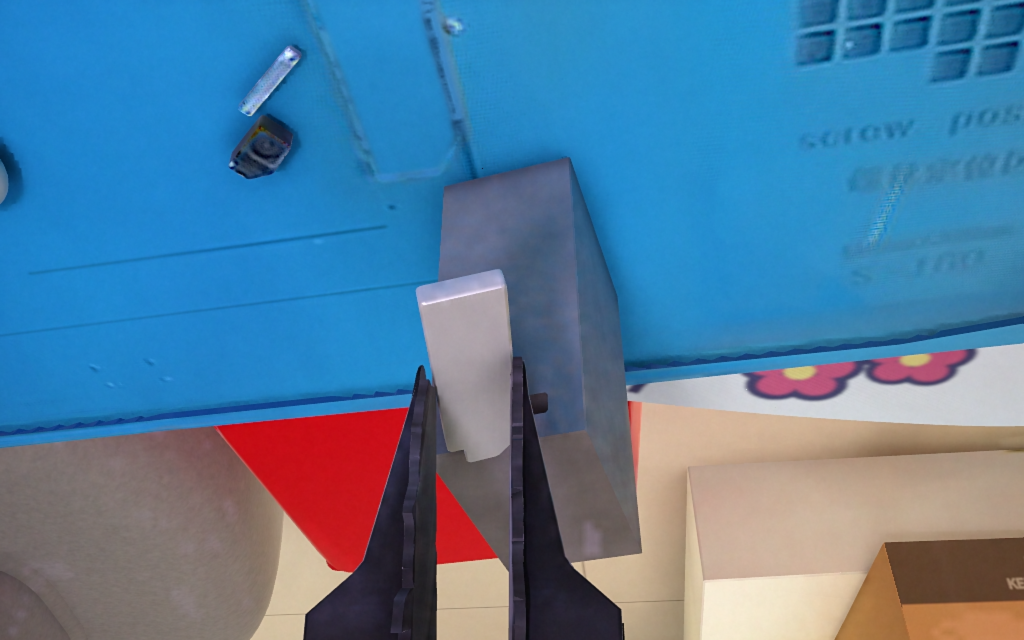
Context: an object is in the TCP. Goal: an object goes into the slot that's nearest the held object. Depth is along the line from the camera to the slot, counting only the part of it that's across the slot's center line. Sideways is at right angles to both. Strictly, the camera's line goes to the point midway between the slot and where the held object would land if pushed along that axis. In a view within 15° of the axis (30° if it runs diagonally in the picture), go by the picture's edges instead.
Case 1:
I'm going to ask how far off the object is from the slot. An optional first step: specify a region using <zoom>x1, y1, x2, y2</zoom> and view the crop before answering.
<zoom>260, 240, 660, 640</zoom>
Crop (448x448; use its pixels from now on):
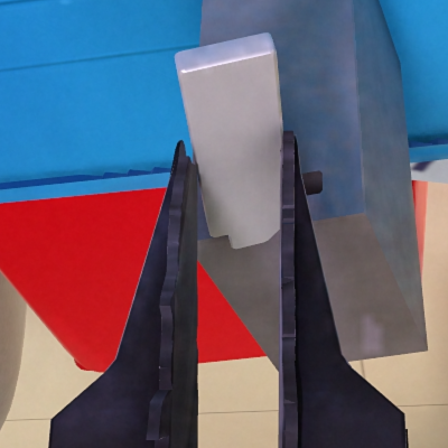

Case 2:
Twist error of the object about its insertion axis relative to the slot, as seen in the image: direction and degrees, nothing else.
counterclockwise 14°

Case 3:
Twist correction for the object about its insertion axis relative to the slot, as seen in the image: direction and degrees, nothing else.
clockwise 14°

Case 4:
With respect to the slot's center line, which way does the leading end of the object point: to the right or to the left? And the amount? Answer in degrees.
left, 13 degrees

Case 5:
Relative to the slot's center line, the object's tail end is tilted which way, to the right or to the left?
right

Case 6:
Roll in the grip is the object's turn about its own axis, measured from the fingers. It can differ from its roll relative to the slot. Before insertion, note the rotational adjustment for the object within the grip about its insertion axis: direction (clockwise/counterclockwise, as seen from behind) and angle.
Clockwise, 15°

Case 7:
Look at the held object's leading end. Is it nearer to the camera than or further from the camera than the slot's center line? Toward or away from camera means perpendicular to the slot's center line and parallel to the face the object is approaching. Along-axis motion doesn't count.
nearer

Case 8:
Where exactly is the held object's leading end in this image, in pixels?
(252, 236)

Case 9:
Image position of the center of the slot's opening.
(283, 188)

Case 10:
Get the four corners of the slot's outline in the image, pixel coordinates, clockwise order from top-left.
(244, 183), (322, 170), (322, 192), (244, 206)

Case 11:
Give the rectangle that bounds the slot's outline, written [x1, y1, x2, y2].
[244, 170, 322, 206]

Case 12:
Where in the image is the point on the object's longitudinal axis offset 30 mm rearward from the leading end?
(232, 96)

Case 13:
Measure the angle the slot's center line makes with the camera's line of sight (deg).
38 degrees

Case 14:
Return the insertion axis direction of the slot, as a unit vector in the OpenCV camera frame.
[0.29, 0.61, 0.74]

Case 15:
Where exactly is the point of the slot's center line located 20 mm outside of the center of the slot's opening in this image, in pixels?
(238, 105)

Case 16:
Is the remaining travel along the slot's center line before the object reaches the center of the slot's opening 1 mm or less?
no

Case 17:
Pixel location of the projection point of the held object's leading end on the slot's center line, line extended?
(275, 173)

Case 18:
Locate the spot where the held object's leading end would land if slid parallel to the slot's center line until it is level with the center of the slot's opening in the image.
(261, 250)
